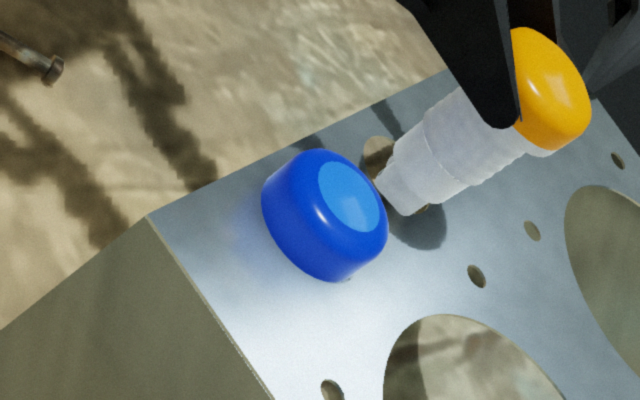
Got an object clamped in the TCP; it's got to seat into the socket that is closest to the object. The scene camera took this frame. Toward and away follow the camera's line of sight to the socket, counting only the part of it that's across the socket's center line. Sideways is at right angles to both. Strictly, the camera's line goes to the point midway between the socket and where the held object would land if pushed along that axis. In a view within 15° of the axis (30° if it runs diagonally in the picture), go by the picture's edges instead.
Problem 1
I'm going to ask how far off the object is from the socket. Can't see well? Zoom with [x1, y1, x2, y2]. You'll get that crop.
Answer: [290, 60, 540, 310]
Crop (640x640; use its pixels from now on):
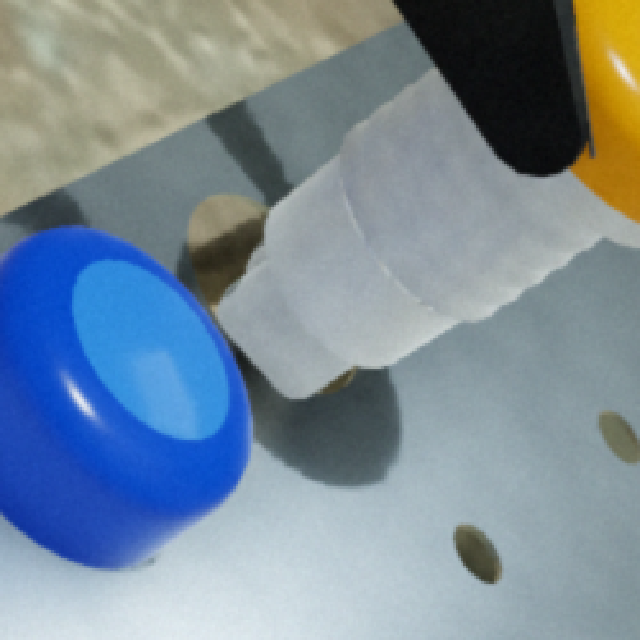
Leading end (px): (268, 330)
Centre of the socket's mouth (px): (274, 292)
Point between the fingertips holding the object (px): (628, 114)
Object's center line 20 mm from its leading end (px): (425, 218)
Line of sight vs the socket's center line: 59°
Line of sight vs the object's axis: 58°
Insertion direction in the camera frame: [-0.65, 0.51, 0.57]
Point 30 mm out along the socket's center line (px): (509, 115)
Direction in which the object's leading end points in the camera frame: [-0.66, 0.49, 0.57]

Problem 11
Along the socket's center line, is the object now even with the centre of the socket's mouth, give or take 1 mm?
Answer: Yes
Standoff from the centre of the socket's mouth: 0 mm
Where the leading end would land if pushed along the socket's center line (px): (265, 333)

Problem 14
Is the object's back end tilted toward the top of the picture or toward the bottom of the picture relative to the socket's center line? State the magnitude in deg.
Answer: Down, 1°

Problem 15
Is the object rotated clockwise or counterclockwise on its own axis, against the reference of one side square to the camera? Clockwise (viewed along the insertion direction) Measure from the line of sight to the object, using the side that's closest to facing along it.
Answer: Counterclockwise

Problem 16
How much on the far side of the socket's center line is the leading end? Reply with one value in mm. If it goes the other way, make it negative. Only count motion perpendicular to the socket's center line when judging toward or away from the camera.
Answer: -6

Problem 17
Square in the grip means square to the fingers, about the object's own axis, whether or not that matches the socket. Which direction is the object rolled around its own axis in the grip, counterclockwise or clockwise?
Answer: Counterclockwise
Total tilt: 1°
